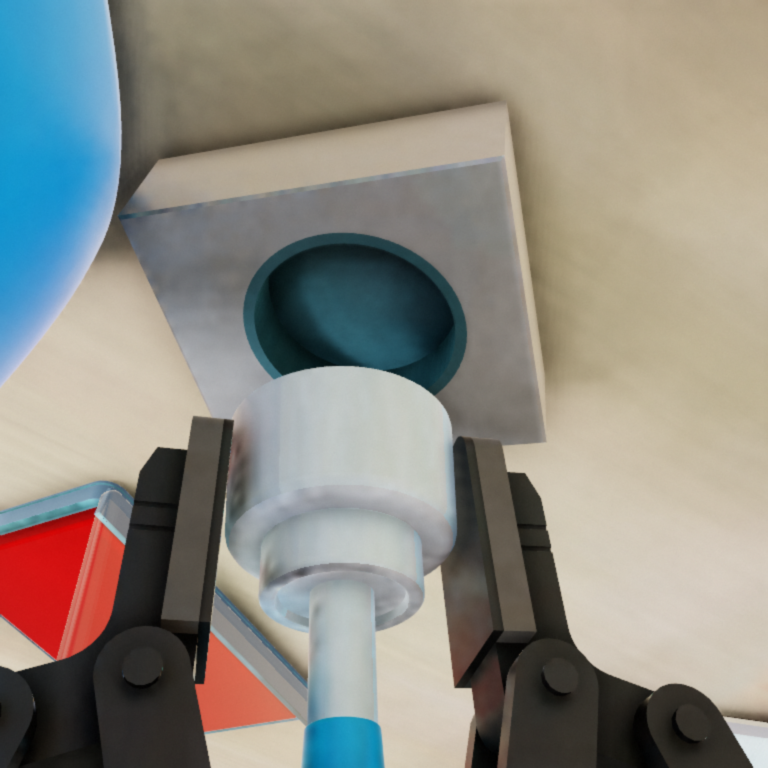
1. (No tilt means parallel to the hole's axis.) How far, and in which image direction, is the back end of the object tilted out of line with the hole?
11° to the right
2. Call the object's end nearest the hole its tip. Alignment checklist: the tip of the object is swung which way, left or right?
left
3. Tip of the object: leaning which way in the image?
Left
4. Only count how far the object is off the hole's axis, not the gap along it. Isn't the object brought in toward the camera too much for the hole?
No
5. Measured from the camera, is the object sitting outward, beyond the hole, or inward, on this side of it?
Outward
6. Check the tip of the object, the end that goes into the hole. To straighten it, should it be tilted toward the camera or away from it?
Away from it
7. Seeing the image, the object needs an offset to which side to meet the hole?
The left
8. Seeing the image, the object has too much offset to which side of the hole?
The right
